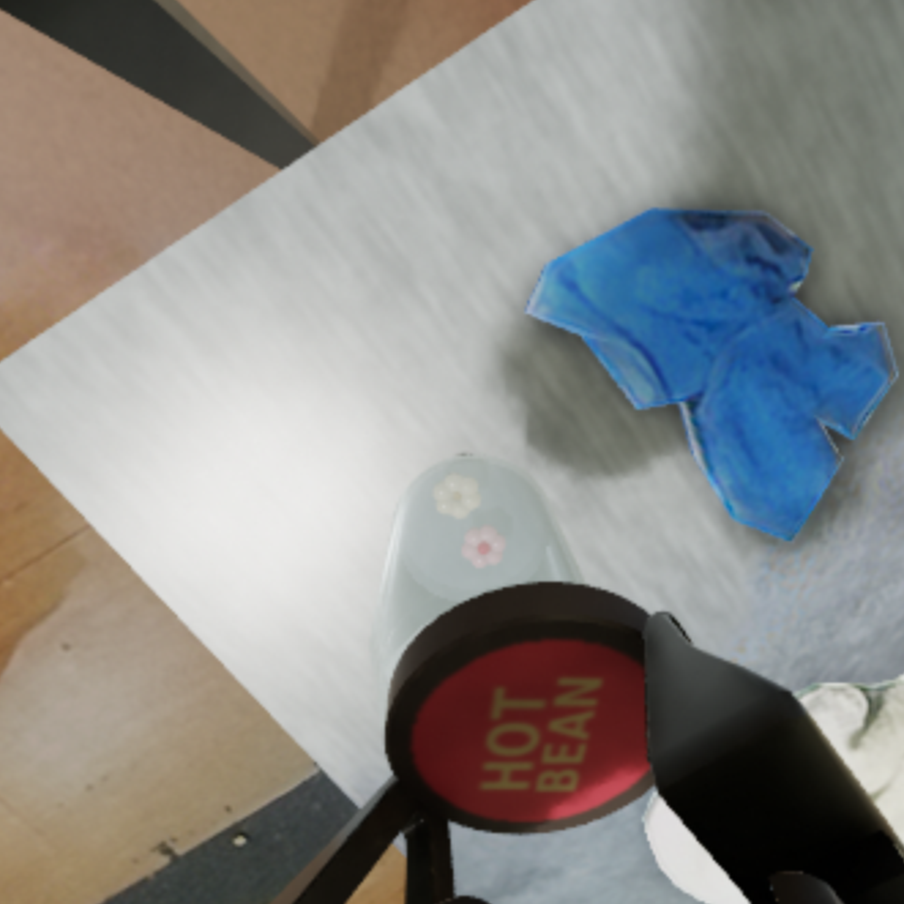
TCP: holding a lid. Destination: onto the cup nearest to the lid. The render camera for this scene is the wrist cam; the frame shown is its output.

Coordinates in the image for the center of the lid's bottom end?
[536, 699]

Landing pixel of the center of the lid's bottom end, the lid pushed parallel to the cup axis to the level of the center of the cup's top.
[530, 672]

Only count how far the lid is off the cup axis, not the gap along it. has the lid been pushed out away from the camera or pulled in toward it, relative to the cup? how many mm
pulled in toward the camera, 7 mm

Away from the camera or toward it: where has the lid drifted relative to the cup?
Toward it

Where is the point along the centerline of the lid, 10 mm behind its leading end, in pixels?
[541, 732]

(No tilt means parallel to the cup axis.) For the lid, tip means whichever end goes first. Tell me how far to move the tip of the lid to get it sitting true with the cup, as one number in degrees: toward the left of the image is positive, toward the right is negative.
2°

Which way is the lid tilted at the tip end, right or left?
Right

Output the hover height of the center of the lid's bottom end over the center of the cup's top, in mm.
11

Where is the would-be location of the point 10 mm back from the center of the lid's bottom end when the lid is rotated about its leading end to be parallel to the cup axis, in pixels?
[542, 726]

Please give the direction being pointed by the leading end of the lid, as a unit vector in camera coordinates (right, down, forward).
[-0.11, -0.47, 0.88]

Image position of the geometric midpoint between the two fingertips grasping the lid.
[540, 708]

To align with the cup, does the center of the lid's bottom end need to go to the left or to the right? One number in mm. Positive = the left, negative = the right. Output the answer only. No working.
11

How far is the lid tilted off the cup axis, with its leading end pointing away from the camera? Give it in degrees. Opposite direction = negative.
-10
